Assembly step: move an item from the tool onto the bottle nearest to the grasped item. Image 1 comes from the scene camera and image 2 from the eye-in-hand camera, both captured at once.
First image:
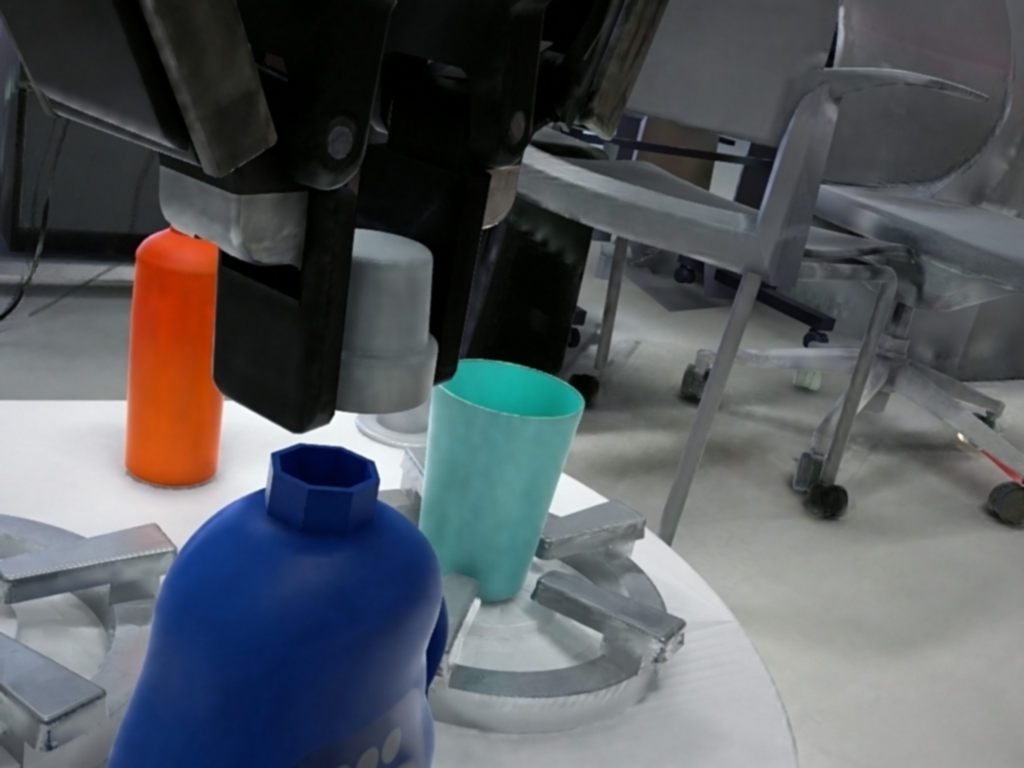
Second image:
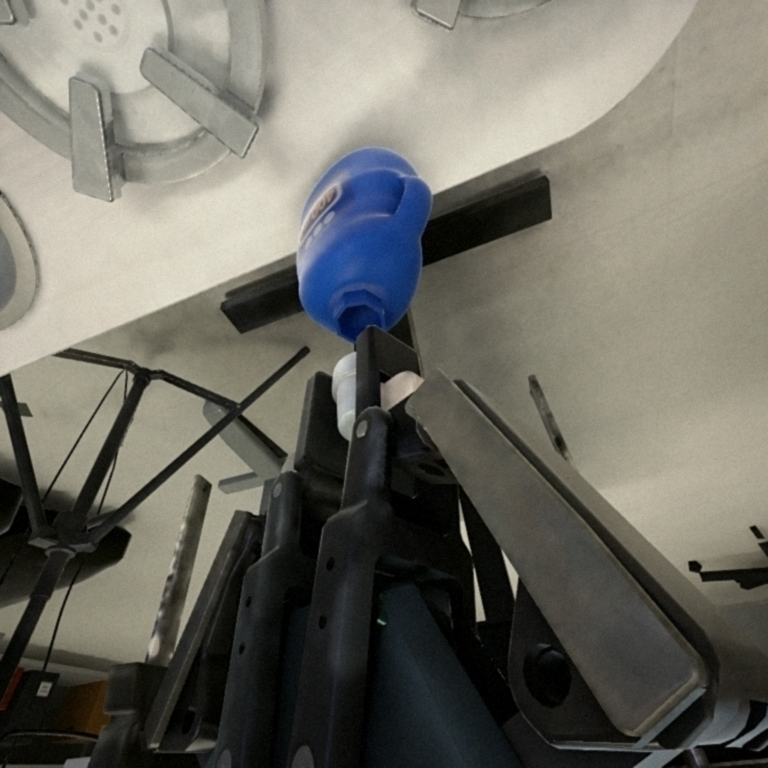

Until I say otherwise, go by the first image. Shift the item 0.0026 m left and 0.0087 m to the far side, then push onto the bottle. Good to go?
Yes. It's already straight, so go ahead.
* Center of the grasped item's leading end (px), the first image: [354, 385]
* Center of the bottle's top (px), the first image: [325, 466]
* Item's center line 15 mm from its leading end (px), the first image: [365, 296]
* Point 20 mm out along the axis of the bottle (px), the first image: [342, 359]
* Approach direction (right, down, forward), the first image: [-0.20, 0.92, 0.33]
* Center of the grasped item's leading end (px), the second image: [368, 375]
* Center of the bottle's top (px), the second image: [359, 323]
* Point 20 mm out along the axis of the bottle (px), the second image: [360, 359]
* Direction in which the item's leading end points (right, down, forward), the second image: [-0.03, -0.71, 0.71]
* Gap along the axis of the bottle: 0.0191 m
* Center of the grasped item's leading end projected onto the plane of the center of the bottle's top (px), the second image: [367, 341]
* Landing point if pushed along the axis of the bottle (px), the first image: [337, 490]
